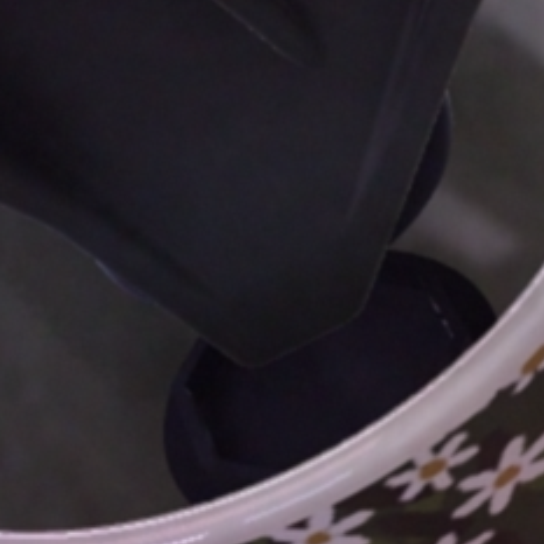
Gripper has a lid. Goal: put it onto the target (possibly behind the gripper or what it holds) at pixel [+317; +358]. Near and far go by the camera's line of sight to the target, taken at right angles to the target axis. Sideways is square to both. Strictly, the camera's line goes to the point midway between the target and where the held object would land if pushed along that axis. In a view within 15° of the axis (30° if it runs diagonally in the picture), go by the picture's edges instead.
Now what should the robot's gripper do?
Shift the lid 4.7 mm to the left and 7.8 mm toward the viewer. Then push it straight on.
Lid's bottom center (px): [267, 163]
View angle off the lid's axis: 49°
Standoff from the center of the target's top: 18.2 mm
